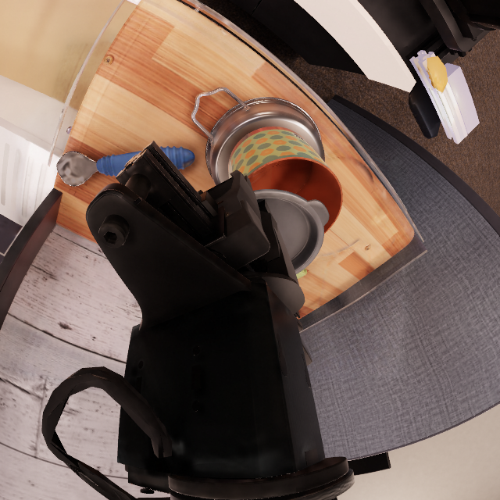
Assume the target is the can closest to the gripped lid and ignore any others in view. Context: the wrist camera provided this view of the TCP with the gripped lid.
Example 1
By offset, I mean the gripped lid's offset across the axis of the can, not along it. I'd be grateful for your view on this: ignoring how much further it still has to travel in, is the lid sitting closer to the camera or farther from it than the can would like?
farther
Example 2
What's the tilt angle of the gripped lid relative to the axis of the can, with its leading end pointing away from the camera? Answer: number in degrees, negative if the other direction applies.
1
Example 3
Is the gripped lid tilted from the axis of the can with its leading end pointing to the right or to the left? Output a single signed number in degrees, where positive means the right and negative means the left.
-1
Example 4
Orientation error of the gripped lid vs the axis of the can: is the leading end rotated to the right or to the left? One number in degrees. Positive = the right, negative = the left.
-1
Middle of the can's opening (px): [289, 209]
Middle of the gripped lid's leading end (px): [262, 237]
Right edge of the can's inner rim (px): [341, 195]
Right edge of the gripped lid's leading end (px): [309, 224]
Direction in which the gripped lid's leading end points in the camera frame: [-0.10, -0.68, 0.72]
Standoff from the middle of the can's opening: 10 mm
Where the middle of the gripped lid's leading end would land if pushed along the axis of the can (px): [259, 226]
